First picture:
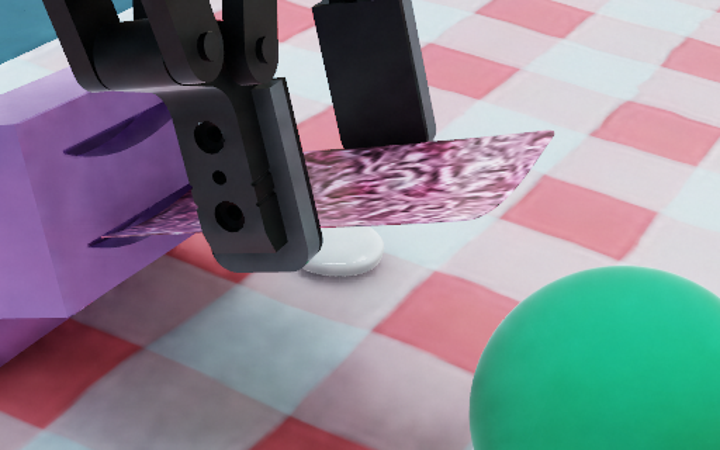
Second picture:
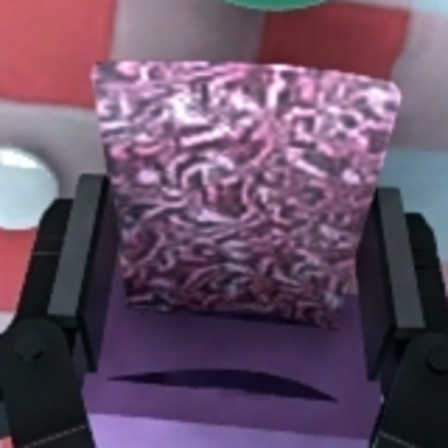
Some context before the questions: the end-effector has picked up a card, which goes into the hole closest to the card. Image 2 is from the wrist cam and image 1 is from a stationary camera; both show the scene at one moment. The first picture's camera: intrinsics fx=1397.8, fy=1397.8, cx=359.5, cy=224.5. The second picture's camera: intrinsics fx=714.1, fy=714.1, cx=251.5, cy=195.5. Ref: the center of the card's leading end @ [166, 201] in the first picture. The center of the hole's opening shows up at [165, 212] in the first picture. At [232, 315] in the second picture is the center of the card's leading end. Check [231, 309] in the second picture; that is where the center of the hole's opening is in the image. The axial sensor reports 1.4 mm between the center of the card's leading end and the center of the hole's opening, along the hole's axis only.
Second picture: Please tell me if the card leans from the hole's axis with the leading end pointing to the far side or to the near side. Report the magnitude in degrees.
0 degrees
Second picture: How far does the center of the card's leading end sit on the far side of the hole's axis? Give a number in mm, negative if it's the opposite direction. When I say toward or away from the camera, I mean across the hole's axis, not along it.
-2.6
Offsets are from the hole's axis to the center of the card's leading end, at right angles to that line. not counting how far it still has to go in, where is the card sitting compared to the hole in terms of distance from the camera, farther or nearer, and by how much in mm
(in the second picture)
nearer, 2.6 mm
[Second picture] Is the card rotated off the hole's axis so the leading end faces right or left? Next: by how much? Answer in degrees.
right, 1 degree
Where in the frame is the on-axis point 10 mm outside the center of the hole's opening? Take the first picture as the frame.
[201, 210]
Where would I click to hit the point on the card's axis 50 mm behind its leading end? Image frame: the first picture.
[358, 189]
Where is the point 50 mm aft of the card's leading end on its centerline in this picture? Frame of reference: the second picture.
[239, 197]
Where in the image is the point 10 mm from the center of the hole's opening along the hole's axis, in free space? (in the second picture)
[232, 289]
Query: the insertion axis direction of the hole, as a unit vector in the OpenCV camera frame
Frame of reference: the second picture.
[-0.06, 0.64, 0.76]
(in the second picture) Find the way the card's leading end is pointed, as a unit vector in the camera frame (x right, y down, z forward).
[-0.05, 0.64, 0.77]
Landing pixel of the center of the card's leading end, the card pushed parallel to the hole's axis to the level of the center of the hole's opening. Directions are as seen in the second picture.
[232, 317]
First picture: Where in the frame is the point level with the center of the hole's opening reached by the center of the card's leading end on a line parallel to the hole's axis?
[161, 202]
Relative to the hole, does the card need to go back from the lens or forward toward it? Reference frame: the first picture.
Back from the lens, 1.3 mm.
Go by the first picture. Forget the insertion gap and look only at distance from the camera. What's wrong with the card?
Too close to the camera.
